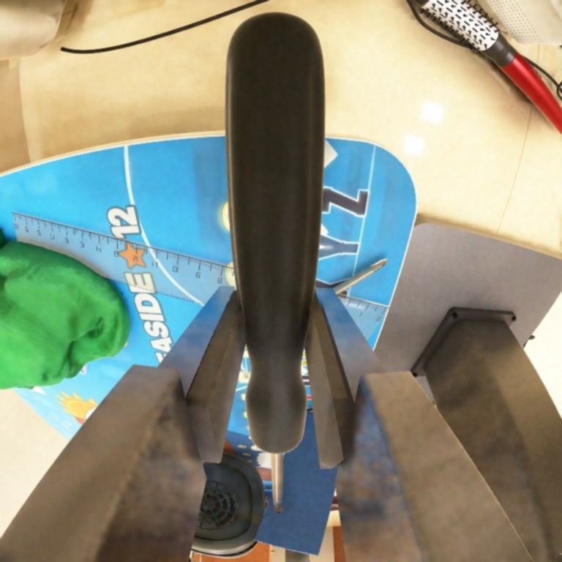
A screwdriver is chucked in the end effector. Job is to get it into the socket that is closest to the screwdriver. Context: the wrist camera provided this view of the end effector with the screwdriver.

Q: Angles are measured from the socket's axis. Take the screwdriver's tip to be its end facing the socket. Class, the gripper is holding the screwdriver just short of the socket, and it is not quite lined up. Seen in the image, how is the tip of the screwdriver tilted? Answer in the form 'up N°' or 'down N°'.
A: down 12°
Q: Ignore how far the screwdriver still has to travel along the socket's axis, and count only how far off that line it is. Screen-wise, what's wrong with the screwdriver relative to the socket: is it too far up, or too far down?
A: It's too far down on the screen.
